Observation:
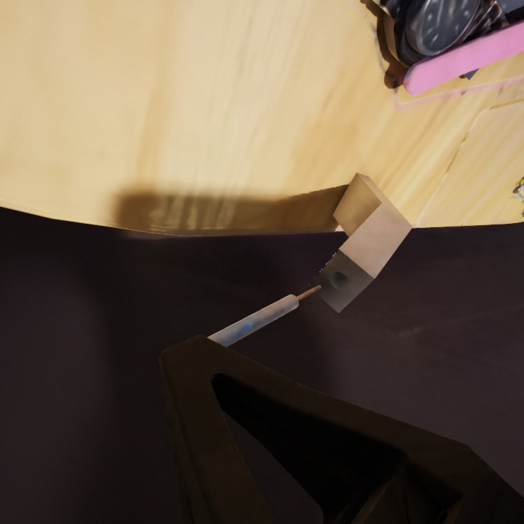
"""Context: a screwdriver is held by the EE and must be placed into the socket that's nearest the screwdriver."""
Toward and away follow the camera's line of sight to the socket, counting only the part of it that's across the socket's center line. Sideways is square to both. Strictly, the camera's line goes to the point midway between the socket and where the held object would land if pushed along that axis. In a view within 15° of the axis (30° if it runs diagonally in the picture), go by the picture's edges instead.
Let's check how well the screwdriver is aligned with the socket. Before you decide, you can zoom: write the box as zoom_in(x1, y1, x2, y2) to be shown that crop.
zoom_in(250, 240, 380, 370)
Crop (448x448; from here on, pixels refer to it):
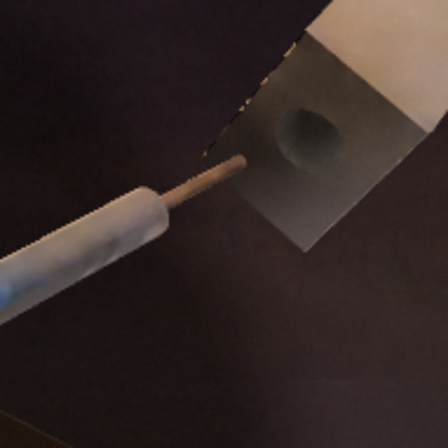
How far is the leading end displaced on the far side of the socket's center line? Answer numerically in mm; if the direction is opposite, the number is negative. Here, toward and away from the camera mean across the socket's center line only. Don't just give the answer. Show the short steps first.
Leading end at [241, 161], socket at [309, 141]
Gap along the axis ≈ 1.4 mm
Pushed straight in, it lands at [247, 154]
Its miss has a component of 49.9 px away from the camera
Scale that way ≈ 6.5 px/mm
Offset = 49.9 / 6.5 = 7.7 mm
=> 7.7
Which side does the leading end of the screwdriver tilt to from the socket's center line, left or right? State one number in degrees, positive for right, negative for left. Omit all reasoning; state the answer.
15
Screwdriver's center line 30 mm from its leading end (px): [38, 270]
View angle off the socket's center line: 44°
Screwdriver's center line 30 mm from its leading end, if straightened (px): [91, 330]
